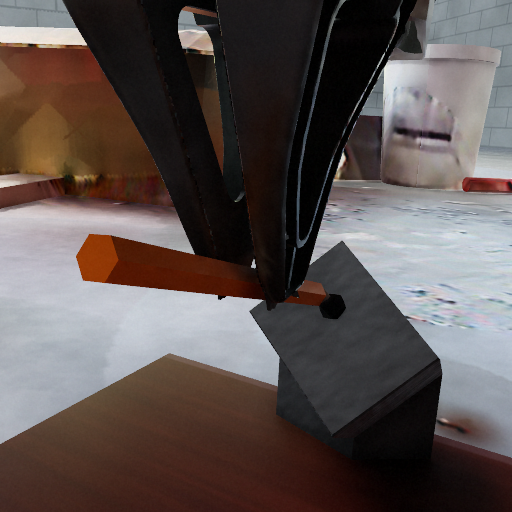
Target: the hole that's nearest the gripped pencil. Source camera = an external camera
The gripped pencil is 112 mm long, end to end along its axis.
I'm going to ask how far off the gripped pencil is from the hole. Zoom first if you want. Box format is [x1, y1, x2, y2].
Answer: [280, 240, 380, 340]
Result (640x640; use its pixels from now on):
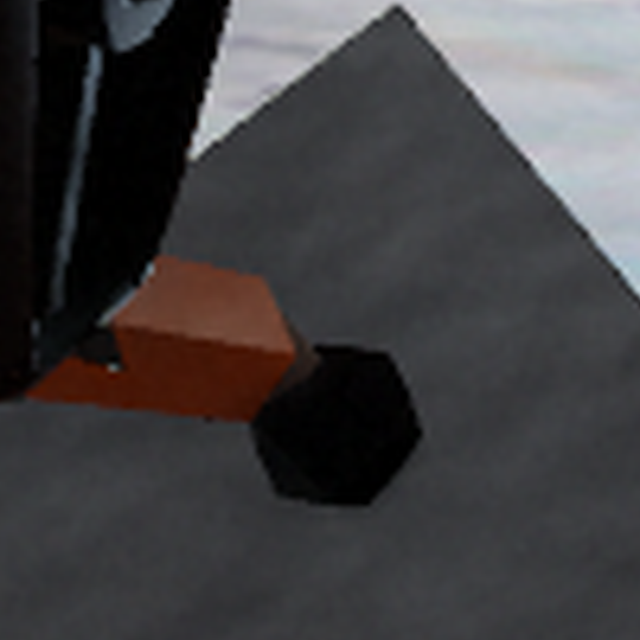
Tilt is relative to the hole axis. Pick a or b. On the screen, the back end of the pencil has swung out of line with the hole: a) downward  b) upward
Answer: a
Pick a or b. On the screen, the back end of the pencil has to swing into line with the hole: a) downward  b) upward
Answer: b
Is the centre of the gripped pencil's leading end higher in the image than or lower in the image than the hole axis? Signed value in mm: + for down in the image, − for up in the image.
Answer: 0
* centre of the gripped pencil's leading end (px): (324, 363)
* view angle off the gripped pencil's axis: 17°
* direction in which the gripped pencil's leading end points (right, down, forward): [0.42, 0.12, 0.90]
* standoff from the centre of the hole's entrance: 15 mm
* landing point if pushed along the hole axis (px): (380, 429)
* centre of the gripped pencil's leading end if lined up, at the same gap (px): (274, 359)
